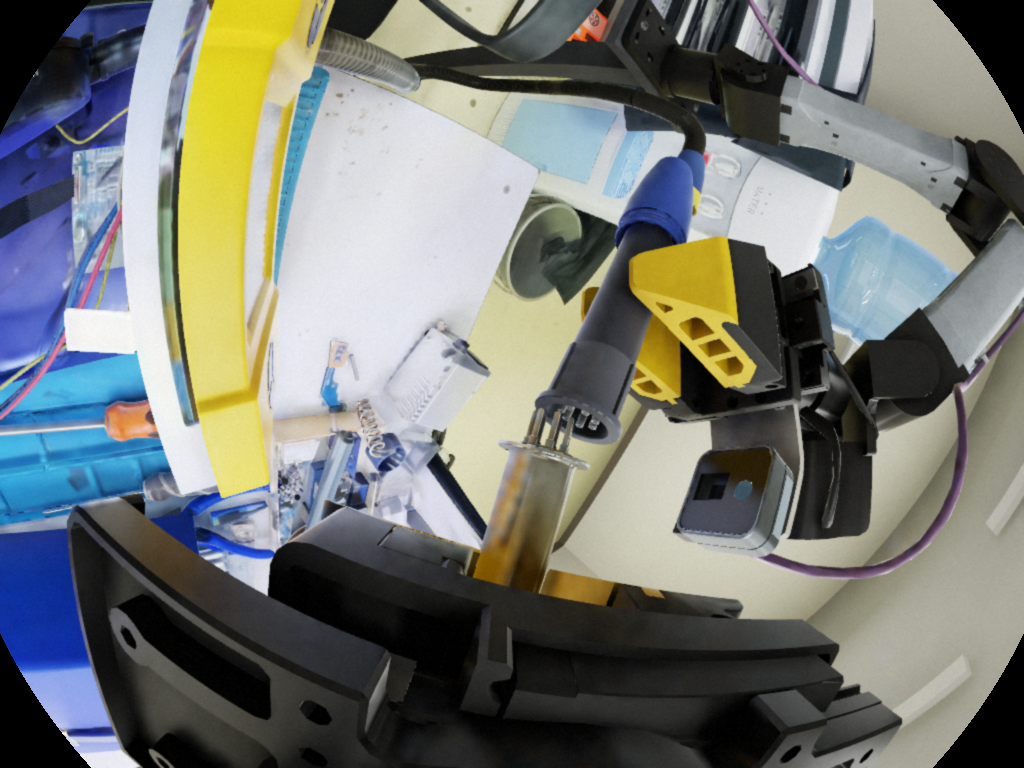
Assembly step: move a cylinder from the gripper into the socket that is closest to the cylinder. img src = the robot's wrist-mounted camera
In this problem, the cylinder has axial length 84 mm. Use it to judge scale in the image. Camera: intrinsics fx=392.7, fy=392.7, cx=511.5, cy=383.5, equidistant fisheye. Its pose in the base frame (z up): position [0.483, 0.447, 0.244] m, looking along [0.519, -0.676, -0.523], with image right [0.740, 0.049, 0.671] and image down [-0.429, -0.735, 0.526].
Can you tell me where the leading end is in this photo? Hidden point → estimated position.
(555, 415)
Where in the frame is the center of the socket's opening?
(576, 422)
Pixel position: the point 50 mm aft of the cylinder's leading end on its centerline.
(509, 570)
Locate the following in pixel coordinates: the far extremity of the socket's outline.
(570, 432)
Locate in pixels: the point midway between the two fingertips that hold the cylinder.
(502, 580)
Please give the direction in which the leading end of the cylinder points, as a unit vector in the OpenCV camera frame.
[0.28, -0.93, 0.25]
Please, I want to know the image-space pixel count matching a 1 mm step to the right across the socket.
3.1
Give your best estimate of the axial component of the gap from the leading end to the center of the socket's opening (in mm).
2 mm
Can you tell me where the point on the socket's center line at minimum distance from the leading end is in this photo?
(573, 428)
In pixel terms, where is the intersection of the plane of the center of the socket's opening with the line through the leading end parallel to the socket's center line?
(558, 408)
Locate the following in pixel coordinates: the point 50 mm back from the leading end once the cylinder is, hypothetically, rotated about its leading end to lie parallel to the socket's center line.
(481, 562)
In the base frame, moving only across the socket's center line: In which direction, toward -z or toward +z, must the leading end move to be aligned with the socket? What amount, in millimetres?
+z, 5 mm
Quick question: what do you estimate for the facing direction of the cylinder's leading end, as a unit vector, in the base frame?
[0.74, 0.52, -0.43]
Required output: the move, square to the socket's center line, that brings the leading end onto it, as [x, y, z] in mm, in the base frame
[4.0, -4.8, 5.3]
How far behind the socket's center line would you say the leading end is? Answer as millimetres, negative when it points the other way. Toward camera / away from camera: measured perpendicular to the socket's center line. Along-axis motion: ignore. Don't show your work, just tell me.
-4
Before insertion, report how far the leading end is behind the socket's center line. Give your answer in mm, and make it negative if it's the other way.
-4
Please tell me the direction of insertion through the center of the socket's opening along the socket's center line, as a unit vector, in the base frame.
[0.87, 0.36, -0.33]
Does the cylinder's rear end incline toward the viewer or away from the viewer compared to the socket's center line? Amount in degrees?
Away, 9°
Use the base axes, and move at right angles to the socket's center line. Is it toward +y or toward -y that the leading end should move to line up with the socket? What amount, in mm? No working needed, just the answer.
-y, 5 mm
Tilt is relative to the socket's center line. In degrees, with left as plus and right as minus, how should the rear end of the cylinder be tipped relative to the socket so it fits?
+10°
